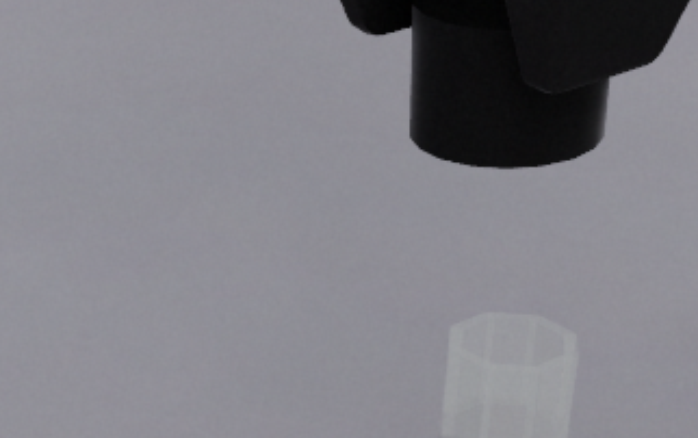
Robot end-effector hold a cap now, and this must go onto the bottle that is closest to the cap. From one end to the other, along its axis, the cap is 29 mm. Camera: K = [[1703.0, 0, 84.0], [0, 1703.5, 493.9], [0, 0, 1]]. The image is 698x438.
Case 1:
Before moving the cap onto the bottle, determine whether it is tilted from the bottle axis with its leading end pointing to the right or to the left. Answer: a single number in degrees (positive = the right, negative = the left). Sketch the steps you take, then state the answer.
Leading end at (505, 131)
10 mm back along its center line: (512, 30)
If it were straight, that would be at (515, 28)
The difference has a component of 3.2 px to the left
At about 11.0 px/mm, that's 3.2 / 11.0 = 0.3 mm
Its tail end leans asin(0.3 / 10) = 2° that way, so its leading end points to the right
Final answer: 2
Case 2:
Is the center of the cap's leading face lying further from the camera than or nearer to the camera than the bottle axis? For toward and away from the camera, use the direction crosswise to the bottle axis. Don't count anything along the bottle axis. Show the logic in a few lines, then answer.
Leading end at (505, 131), bottle at (513, 341)
Gap along the axis ≈ 24.4 mm
Pushed straight on, it lands at (483, 356)
Its miss has a component of 17.7 px nearer to the camera
Scale that way ≈ 4.35 px/mm
Offset = 17.7 / 4.35 = 4.1 mm
Final answer: nearer
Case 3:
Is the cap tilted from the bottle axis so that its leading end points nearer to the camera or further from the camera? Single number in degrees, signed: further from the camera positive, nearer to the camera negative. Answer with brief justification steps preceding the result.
Leading end at (505, 131)
10 mm back along its center line: (512, 30)
If it were straight, that would be at (515, 28)
The difference has a component of 1.5 px nearer to the camera
At about 3.25 px/mm, that's 1.5 / 3.25 = 0.5 mm
Its tail end leans asin(0.5 / 10) = 3° that way, so its leading end points further from the camera
Final answer: 3
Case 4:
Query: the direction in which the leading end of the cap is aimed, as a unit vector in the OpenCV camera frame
[0.08, 0.82, 0.56]
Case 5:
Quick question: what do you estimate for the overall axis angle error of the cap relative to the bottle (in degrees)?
3
